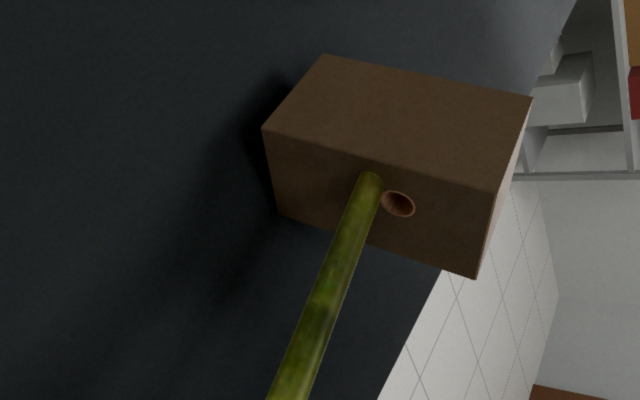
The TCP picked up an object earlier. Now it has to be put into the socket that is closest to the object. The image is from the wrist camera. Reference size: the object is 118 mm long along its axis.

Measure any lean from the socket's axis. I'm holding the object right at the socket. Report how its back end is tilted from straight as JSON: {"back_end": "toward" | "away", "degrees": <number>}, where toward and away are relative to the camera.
{"back_end": "toward", "degrees": 3}

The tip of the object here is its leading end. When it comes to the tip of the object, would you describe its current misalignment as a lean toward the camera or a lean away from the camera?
Away

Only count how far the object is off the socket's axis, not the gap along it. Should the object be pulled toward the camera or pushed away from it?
pushed

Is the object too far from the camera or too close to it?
Too close to the camera, by 4.1 mm.

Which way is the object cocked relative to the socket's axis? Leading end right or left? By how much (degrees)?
5° left
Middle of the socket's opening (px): (397, 203)
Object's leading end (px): (372, 180)
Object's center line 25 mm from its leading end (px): (340, 252)
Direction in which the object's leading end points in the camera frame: [0.36, -0.69, 0.63]

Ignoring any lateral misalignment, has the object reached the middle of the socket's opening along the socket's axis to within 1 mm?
Yes
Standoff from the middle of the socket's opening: 0.5 mm
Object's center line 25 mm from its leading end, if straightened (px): (330, 251)
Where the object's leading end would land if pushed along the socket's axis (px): (373, 179)
